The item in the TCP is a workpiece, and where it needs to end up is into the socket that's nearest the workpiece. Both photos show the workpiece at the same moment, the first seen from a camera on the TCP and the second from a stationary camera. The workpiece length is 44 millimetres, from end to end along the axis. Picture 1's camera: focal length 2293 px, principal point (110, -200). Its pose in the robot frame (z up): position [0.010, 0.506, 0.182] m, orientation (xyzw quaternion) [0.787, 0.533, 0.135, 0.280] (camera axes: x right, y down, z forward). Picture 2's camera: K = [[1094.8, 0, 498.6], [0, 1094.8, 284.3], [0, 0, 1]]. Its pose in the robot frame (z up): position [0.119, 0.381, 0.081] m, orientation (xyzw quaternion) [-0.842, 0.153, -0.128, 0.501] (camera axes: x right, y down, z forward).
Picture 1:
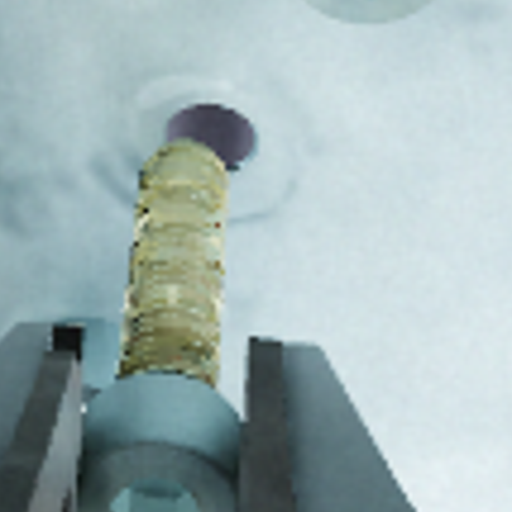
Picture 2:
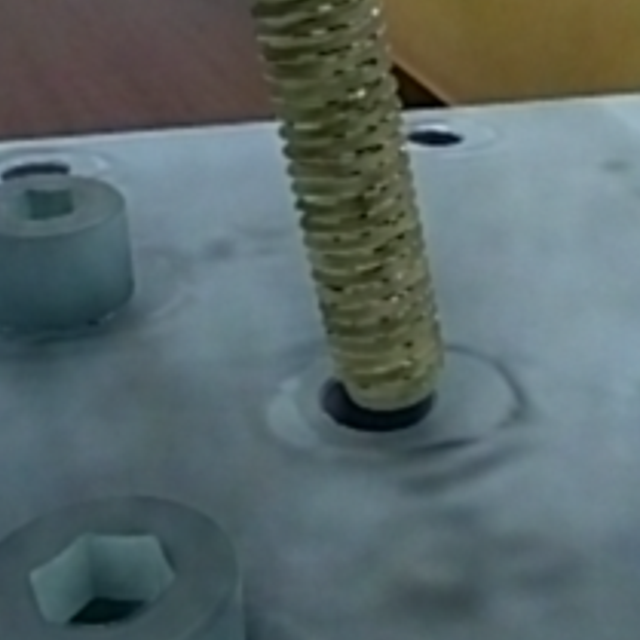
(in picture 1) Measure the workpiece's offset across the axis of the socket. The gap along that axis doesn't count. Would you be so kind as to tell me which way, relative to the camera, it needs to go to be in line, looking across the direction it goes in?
Toward the camera

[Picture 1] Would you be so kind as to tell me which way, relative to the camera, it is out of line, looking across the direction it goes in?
Away from the camera

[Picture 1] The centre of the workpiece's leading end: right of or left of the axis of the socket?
Left

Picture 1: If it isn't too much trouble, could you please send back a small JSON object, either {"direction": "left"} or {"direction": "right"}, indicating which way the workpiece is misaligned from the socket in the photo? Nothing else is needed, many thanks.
{"direction": "left"}

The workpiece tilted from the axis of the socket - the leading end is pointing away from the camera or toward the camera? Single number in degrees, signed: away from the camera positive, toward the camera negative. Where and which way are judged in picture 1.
11

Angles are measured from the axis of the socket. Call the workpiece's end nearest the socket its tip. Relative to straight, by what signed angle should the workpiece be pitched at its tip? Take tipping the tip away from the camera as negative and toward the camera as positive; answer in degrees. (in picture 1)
+11°

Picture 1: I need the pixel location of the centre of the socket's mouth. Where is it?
(209, 139)

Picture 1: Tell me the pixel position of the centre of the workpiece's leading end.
(183, 169)

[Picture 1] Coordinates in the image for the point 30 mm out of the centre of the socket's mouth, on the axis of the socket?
(190, 408)

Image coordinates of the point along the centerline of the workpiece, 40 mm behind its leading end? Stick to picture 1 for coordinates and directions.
(156, 479)

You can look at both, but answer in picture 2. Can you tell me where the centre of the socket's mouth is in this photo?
(378, 397)

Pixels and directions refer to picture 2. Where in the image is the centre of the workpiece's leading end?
(396, 387)

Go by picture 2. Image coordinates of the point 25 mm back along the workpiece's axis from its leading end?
(324, 41)

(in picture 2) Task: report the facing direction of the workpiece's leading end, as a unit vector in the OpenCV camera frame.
[0.13, 0.88, 0.45]

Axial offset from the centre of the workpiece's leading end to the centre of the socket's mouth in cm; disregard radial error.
0.24 cm

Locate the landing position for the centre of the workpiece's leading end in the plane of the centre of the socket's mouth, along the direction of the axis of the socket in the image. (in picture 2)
(395, 415)

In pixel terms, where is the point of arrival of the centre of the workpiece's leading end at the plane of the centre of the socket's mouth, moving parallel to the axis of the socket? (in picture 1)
(184, 150)

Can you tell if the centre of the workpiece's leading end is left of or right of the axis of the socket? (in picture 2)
Right

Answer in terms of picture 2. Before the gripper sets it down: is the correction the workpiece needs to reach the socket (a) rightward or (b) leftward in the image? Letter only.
b
